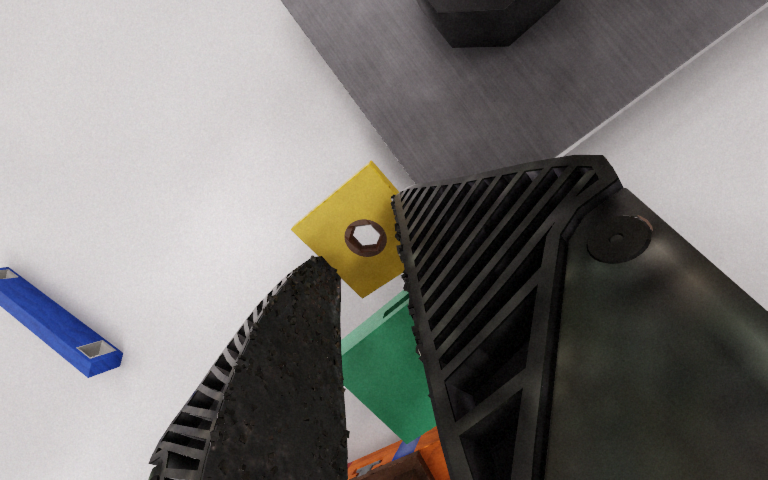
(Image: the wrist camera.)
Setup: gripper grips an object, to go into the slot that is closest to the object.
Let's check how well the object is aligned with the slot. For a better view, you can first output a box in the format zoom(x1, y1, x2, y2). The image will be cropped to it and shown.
zoom(360, 160, 570, 370)
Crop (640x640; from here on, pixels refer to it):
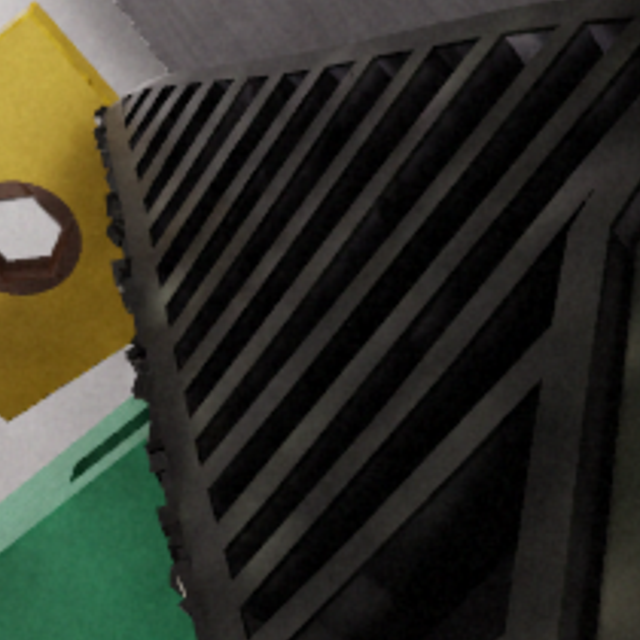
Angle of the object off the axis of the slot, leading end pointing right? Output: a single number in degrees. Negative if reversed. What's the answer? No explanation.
-1
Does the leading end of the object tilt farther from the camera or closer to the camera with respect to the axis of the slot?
Farther
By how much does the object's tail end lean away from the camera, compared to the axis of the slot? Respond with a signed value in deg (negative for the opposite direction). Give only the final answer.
-10
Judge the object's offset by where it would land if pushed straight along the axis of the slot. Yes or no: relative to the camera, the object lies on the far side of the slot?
No
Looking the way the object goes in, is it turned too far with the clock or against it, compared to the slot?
With it
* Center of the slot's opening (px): (177, 390)
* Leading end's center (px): (124, 339)
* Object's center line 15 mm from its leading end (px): (11, 221)
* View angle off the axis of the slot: 73 degrees
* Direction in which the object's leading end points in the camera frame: [0.65, 0.69, 0.31]
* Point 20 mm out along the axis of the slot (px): (33, 243)
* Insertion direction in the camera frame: [0.69, 0.71, 0.13]
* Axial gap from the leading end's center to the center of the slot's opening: 8.8 mm
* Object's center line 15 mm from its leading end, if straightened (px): (6, 219)
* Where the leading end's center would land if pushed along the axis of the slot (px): (190, 407)
